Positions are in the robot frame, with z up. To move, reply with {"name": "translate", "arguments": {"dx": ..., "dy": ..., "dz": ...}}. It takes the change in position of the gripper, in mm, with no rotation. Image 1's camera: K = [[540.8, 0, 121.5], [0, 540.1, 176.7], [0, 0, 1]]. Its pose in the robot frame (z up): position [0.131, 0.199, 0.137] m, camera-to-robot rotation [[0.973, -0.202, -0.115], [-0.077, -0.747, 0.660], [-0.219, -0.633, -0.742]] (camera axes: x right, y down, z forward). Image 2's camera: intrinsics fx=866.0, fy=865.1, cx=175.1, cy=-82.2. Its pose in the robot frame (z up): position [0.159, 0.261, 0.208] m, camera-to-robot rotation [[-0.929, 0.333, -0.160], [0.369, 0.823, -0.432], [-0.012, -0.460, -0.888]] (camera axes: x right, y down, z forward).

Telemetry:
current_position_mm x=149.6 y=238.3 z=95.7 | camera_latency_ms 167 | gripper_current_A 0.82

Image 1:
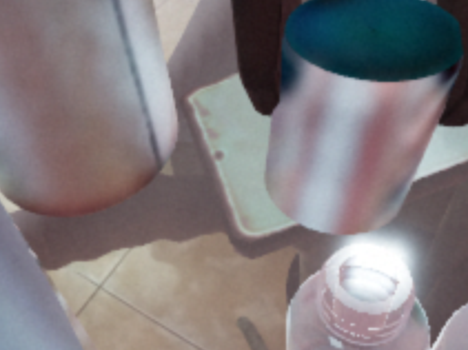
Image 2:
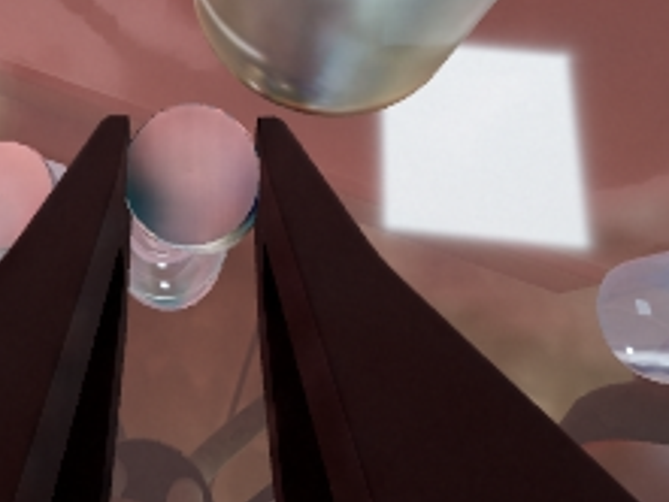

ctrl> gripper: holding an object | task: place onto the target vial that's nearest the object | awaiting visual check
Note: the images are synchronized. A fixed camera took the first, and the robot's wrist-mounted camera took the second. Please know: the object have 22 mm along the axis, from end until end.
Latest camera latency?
167 ms
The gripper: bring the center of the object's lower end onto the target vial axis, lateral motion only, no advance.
{"name": "translate", "arguments": {"dx": 6.0, "dy": -2.4, "dz": 0.0}}
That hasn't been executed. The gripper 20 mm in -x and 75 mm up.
{"name": "translate", "arguments": {"dx": -20.0, "dy": 0.0, "dz": 75.0}}
